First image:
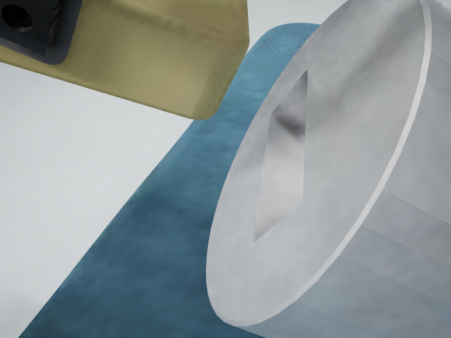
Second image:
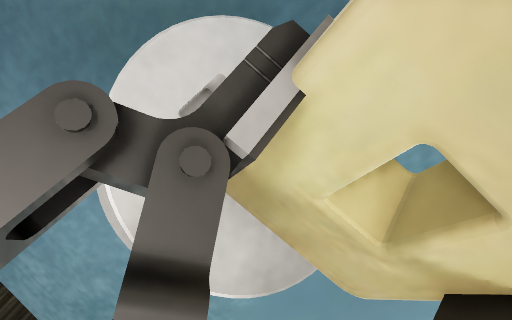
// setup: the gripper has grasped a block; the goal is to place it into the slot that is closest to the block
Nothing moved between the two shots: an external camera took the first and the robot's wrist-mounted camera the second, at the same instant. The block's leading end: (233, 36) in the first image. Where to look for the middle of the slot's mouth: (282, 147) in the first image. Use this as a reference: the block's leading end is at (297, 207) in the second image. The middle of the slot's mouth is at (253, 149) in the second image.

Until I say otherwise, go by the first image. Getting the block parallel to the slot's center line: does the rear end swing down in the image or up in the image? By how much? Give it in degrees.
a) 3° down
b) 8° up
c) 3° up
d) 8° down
b
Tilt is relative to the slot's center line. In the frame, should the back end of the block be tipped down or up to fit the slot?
up
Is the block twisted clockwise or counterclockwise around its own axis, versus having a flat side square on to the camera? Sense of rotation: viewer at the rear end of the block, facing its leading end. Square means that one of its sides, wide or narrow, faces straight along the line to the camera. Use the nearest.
clockwise
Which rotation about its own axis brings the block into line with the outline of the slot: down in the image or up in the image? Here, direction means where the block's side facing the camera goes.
down
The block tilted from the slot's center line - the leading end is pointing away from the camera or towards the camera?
away
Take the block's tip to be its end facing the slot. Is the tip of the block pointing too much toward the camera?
No
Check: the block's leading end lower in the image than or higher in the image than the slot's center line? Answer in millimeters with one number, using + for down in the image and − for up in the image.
-27.7
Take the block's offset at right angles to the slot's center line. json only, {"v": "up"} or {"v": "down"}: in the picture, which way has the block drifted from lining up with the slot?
{"v": "up"}
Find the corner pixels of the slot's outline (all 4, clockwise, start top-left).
(308, 67), (302, 202), (251, 244), (270, 114)
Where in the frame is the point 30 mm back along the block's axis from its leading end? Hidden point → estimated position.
(153, 4)
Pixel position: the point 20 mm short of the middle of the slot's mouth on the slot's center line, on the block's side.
(237, 125)
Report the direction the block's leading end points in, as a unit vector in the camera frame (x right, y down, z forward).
[0.93, 0.27, 0.26]
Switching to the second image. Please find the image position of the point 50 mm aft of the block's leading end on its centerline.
(391, 171)
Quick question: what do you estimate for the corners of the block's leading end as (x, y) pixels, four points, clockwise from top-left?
(255, 126), (371, 228), (341, 291), (210, 182)
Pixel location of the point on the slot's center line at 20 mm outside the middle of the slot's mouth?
(273, 141)
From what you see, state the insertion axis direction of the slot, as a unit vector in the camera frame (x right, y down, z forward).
[-0.45, 0.14, 0.88]
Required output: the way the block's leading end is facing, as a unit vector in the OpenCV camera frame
[-0.39, 0.30, 0.87]
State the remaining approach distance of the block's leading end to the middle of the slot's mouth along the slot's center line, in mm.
36.1 mm
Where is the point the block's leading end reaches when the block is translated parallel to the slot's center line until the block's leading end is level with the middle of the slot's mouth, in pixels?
(254, 209)
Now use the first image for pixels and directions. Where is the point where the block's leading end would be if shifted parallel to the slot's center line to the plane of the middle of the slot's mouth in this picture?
(314, 82)
